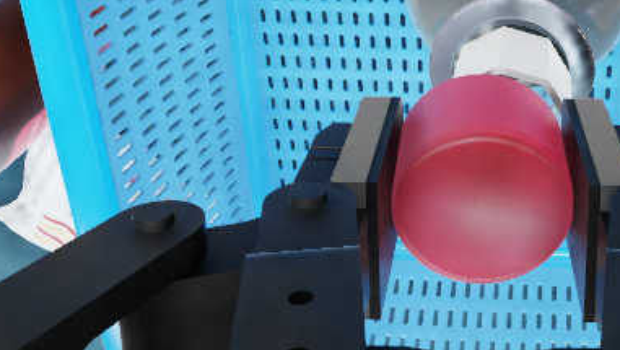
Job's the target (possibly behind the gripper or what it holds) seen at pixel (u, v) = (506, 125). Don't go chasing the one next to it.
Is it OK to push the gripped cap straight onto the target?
Not yet. Swing the gripped cap's tail end 5° to the left and 3° further from the camera, pivoting on its leading end. Move the gripped cap 4.1 mm to the right and 2.7 mm nearer to the camera. Then slide it straight on.
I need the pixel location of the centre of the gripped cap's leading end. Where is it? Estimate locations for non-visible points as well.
(480, 148)
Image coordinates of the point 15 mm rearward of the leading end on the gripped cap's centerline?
(482, 192)
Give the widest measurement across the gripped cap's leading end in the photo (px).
163
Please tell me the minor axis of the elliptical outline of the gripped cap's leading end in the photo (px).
143
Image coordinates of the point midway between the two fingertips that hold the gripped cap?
(482, 162)
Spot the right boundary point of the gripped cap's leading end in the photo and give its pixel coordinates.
(561, 154)
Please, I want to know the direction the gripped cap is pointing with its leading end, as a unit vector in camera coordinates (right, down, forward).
[-0.01, -0.37, 0.93]
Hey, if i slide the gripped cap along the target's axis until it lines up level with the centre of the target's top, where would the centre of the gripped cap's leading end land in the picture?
(482, 135)
